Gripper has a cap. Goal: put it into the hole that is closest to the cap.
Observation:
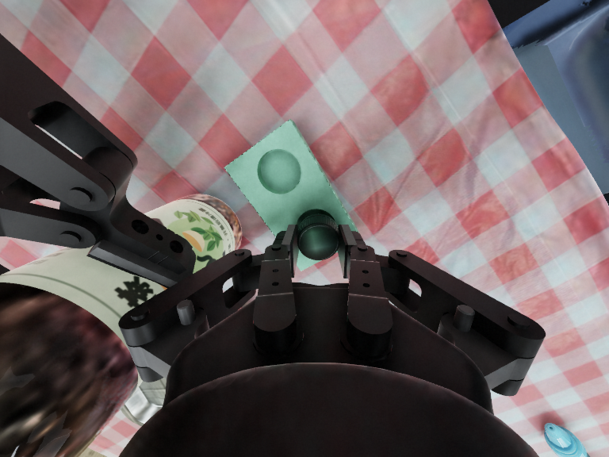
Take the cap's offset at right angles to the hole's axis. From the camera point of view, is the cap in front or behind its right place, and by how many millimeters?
Behind, 1.9 mm

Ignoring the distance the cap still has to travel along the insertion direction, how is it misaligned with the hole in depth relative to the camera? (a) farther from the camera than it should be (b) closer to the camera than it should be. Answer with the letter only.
a

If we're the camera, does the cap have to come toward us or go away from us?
toward us

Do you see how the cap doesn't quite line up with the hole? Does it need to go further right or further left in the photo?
It needs to go further left.

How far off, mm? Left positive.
-1.7 mm

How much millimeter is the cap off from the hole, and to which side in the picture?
1.7 mm to the right
